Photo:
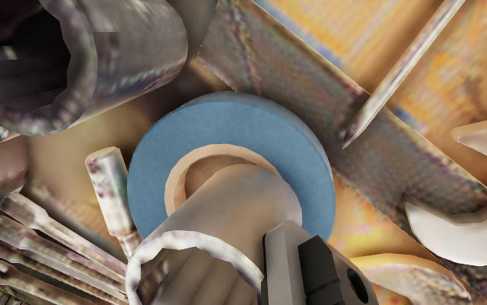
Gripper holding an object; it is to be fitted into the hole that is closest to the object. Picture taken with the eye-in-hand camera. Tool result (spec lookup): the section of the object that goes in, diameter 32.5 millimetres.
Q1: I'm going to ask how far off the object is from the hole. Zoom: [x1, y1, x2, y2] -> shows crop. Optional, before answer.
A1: [100, 5, 400, 305]
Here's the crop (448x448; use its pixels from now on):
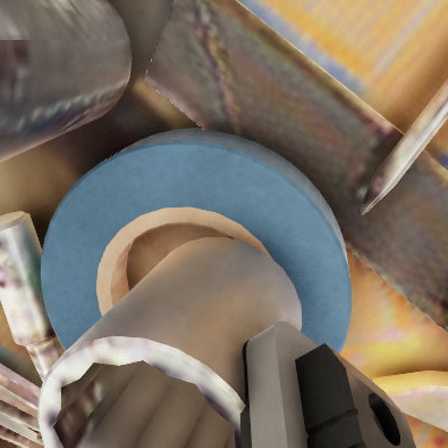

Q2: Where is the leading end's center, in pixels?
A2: (223, 310)

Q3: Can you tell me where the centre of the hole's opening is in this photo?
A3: (188, 299)

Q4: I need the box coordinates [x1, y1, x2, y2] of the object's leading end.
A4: [150, 237, 302, 379]

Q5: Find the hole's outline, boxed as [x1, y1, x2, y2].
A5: [110, 222, 270, 370]

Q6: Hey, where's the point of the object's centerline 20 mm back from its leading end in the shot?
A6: (192, 365)

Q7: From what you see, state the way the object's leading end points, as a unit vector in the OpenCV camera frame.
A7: [0.28, -0.32, 0.91]

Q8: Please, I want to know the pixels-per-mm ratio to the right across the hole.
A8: 4.7

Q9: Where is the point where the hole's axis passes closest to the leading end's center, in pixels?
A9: (184, 308)

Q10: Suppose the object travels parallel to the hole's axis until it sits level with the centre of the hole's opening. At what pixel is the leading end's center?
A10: (226, 302)

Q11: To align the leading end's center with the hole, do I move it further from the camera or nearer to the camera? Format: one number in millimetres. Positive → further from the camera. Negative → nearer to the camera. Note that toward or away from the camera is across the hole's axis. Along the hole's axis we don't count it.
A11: 3.0

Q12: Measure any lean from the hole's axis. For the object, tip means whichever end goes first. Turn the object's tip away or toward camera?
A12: away

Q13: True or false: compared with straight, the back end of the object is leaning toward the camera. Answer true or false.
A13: false

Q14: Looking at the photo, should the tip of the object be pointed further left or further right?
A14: It should be pointed further left.

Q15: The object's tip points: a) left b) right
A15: b
